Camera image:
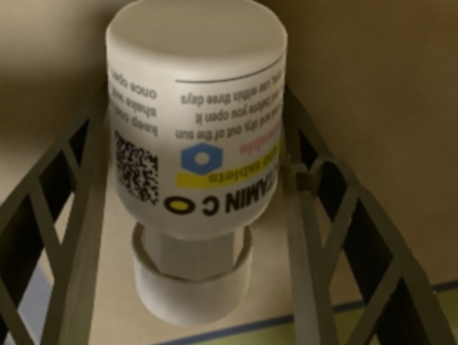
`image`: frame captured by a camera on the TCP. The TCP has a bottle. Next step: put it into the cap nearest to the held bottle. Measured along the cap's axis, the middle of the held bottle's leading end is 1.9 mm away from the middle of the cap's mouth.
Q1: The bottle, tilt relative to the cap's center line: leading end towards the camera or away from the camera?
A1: towards

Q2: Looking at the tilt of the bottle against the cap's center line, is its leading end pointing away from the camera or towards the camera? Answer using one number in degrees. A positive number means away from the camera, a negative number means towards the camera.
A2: -6

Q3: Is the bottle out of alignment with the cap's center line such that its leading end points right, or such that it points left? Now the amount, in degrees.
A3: 0°

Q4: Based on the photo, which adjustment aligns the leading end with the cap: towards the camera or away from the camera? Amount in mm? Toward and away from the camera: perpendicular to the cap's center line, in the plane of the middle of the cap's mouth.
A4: away, 5 mm

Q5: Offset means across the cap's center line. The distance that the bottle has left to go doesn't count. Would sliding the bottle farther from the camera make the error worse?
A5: No
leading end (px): (194, 248)
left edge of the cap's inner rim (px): (141, 236)
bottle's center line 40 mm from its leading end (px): (196, 53)
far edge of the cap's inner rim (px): (192, 200)
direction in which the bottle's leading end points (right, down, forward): [-0.03, 0.87, 0.50]
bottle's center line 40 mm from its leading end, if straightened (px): (194, 67)
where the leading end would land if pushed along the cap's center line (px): (194, 255)
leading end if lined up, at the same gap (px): (192, 228)
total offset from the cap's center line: 5 mm
